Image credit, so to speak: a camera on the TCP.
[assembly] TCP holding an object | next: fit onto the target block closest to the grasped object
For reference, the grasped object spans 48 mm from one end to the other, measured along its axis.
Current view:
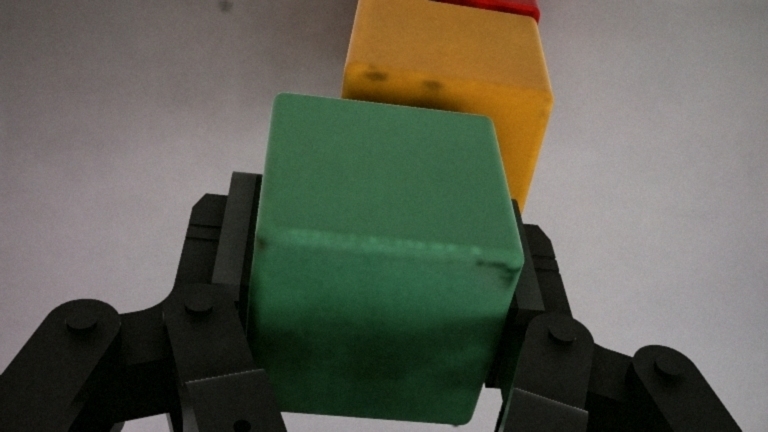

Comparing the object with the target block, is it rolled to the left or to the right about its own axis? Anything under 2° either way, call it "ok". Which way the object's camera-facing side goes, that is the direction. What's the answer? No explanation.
ok

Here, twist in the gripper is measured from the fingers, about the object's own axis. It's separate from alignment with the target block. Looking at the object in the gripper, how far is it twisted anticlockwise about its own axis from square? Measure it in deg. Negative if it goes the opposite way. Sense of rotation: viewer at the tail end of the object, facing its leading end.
-1

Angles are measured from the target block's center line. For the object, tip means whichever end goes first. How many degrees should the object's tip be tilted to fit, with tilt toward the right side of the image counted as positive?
5°

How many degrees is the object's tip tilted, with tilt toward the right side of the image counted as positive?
-5°

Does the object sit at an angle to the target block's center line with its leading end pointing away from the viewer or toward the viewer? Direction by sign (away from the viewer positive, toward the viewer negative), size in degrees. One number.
-4

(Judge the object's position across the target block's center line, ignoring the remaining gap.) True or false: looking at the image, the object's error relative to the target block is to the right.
False

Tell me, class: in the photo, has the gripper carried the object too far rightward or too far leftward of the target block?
It has carried it too far leftward.

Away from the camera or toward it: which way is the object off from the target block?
away

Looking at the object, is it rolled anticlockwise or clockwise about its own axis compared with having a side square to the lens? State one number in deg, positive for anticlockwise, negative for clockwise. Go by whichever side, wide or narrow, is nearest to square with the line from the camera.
-10
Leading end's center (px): (369, 188)
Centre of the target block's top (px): (432, 171)
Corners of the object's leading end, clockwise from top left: (275, 87), (493, 113), (450, 274), (259, 255)
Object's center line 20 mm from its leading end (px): (371, 245)
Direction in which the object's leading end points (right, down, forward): [-0.03, -0.62, 0.78]
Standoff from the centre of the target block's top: 0.7 cm
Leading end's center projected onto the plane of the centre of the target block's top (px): (371, 172)
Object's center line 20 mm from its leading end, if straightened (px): (363, 240)
